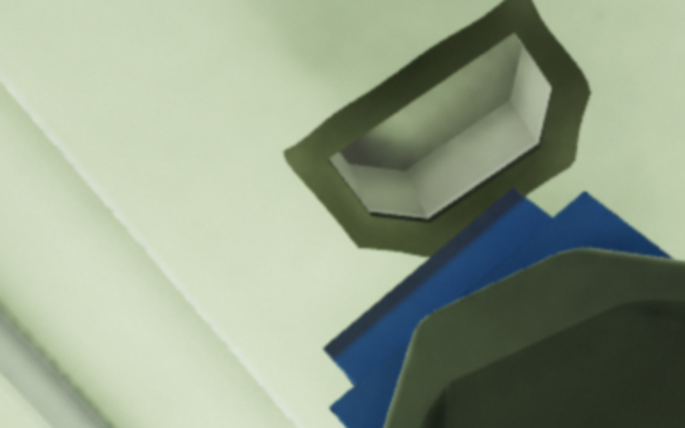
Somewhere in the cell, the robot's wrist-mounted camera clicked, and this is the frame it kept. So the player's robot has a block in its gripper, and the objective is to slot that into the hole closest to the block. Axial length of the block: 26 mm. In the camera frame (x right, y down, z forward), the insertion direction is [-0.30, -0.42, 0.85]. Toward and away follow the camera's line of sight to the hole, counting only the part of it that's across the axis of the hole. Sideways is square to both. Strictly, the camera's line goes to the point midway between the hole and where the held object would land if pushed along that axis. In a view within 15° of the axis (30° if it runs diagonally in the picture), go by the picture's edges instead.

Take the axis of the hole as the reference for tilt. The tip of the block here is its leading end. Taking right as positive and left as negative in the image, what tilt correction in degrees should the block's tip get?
11°

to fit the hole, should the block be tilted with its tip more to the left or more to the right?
right

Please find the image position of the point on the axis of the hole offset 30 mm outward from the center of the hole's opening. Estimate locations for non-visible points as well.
(539, 296)

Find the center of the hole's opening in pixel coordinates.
(453, 141)

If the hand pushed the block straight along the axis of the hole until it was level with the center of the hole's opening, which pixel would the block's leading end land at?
(372, 138)

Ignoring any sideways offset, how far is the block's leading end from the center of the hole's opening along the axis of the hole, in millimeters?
31.8 mm

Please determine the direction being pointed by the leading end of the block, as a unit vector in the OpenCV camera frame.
[-0.46, -0.34, 0.82]

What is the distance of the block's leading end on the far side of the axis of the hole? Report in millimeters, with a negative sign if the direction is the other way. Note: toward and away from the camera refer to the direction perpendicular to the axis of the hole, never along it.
-3.4

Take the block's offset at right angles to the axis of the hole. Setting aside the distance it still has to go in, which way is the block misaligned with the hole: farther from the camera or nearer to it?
Nearer
